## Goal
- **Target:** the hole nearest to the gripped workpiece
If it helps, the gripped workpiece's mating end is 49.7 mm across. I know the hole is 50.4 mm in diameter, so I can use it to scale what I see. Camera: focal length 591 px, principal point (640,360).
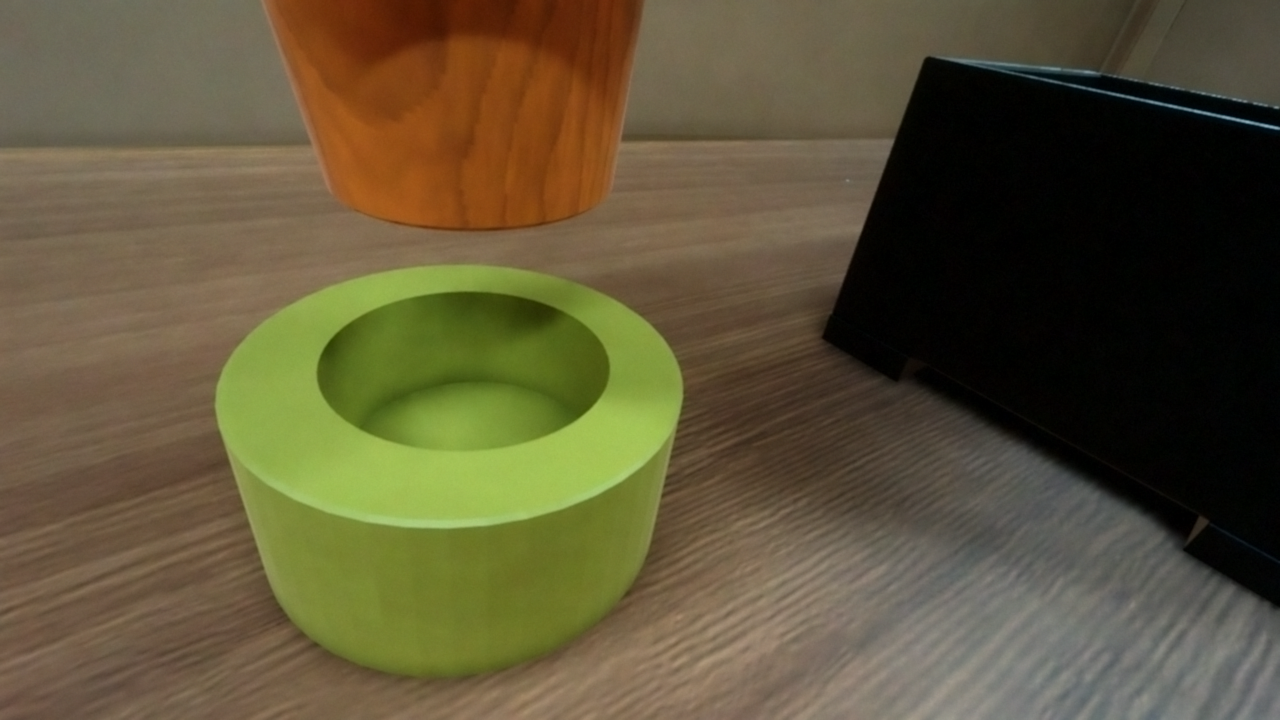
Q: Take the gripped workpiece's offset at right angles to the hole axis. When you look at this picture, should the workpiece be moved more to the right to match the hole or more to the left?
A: left

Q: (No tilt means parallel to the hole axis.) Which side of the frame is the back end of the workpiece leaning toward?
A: Left

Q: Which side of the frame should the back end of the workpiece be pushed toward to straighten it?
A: Right

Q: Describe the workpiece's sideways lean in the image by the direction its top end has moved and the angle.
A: Left, 3.6°

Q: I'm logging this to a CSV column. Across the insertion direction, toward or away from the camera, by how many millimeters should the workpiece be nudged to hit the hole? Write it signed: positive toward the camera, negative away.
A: 6.5

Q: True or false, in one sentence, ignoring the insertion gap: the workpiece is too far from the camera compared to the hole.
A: True, it is too far from the camera.
